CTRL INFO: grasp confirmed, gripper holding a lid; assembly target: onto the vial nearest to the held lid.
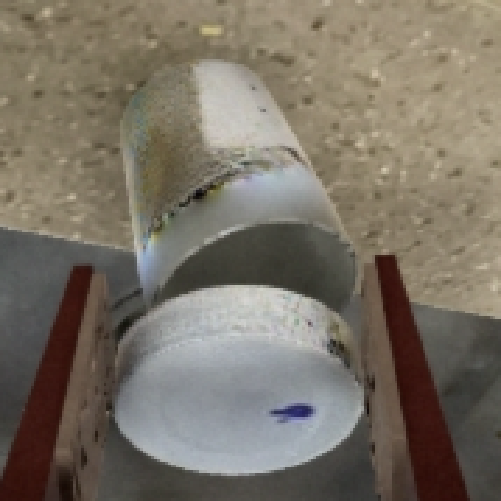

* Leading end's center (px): [238, 360]
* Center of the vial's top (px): [257, 298]
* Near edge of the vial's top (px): [235, 227]
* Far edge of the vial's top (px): [276, 362]
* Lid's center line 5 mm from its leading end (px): [238, 385]
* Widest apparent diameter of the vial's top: 218 px
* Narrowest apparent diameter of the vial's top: 138 px
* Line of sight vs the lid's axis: 56 deg
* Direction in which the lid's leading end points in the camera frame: [-0.04, -0.61, 0.79]
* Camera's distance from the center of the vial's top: 19.5 cm
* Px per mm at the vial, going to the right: 5.6
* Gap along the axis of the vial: 7 mm
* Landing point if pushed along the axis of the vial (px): [229, 328]
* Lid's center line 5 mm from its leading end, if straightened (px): [245, 383]

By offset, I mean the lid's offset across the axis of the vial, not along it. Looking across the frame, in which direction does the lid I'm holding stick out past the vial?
To the left.

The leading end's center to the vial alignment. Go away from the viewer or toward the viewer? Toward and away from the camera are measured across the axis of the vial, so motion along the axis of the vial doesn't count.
Toward

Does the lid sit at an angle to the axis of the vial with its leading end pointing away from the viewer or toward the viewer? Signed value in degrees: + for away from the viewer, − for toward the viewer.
-1
